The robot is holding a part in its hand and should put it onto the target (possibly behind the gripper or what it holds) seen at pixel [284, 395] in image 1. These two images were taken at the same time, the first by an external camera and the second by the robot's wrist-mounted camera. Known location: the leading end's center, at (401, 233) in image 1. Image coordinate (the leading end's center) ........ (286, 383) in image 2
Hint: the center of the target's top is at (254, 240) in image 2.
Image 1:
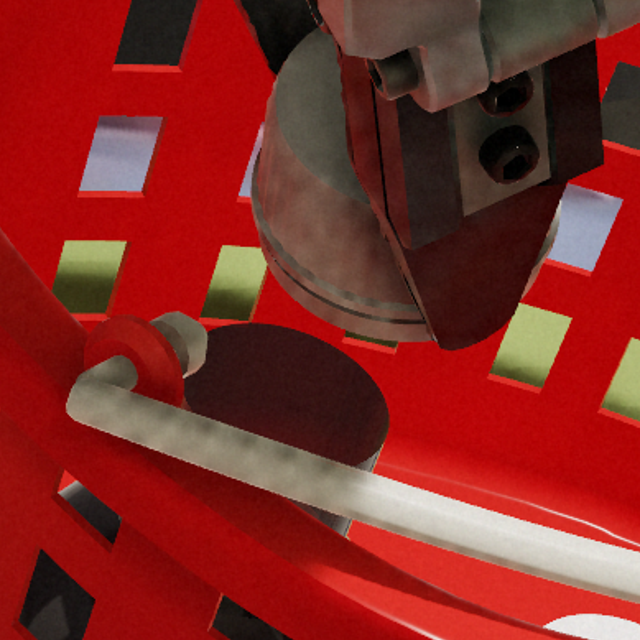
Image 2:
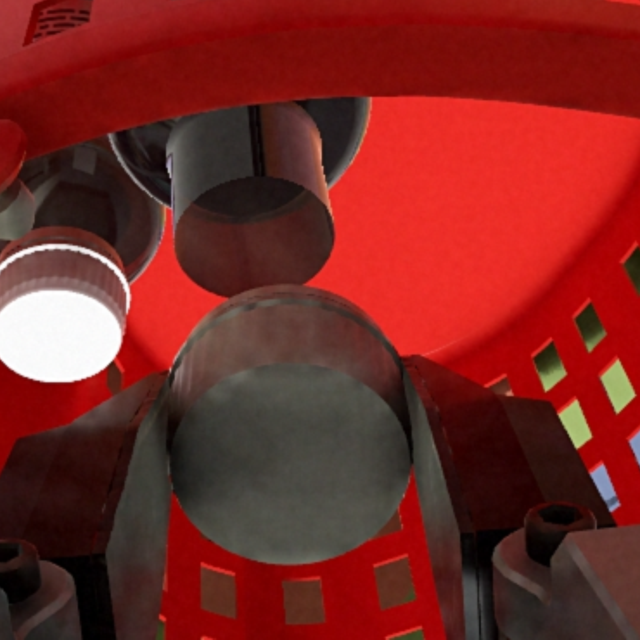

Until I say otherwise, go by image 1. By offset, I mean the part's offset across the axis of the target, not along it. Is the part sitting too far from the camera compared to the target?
Yes
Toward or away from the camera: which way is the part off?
Away from the camera
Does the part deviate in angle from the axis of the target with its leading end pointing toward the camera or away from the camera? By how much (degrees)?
Away, 13 degrees
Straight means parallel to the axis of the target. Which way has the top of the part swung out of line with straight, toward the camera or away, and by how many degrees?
Toward the camera, 13°
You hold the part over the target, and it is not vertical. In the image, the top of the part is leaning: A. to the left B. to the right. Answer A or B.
A
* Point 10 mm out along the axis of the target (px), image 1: (313, 320)
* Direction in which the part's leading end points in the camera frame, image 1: [-0.12, 0.67, 0.74]
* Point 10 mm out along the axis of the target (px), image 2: (261, 290)
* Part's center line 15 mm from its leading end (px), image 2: (289, 449)
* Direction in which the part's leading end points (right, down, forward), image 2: [0.01, -0.40, 0.92]
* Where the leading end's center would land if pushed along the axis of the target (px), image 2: (273, 285)
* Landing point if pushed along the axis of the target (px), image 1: (346, 373)
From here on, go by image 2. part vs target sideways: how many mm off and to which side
1.7 mm, right
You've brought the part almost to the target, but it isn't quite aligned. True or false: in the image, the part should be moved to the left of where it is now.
True
